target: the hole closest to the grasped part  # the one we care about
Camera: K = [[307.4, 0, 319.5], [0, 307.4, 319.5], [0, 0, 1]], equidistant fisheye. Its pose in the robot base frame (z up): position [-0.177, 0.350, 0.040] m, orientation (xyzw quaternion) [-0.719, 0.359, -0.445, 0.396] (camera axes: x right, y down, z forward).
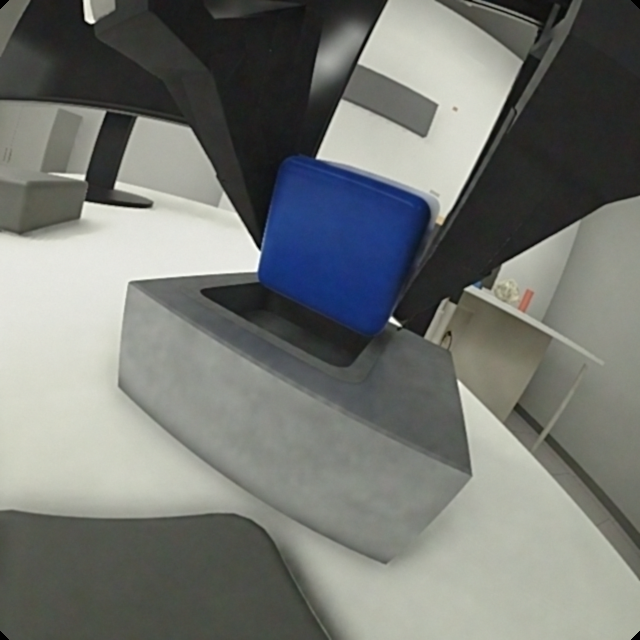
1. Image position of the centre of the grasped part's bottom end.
(335, 291)

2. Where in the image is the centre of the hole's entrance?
(298, 313)

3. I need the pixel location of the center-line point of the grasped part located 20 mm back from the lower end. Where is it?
(354, 235)

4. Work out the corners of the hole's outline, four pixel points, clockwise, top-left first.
(192, 289), (273, 280), (379, 331), (344, 372)

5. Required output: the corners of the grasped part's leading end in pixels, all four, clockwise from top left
(254, 285), (312, 257), (400, 297), (371, 344)

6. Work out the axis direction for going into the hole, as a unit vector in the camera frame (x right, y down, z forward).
[-0.36, 0.89, 0.29]

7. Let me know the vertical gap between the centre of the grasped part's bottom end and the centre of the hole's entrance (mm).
6

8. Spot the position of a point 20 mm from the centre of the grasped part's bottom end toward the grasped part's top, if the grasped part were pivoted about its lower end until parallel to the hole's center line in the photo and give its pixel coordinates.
(358, 235)

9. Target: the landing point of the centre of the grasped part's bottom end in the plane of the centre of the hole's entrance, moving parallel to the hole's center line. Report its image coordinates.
(329, 307)

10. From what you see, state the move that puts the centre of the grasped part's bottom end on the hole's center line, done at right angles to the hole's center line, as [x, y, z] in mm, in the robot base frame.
[-20.1, 2.5, 0.0]

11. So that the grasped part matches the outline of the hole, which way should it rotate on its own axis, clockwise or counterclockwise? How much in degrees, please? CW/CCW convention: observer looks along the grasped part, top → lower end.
0 degrees

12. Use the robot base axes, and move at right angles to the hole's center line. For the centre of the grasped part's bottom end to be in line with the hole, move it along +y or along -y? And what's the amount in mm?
3 mm +y

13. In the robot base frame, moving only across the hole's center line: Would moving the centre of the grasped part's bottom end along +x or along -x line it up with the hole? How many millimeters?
20 mm -x

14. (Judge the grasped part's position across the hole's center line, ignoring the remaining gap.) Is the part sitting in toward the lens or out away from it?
out

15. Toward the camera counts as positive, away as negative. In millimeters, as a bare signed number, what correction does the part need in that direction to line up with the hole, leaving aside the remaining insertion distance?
19

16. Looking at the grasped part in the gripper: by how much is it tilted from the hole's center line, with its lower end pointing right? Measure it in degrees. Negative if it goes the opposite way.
4

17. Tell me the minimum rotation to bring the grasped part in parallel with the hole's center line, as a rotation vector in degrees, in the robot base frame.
[0, 15, 0]

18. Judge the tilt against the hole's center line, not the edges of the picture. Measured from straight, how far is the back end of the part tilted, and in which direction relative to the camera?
14°, toward the camera

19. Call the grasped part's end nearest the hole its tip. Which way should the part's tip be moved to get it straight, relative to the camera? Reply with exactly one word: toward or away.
toward

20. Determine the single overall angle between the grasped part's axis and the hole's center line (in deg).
15
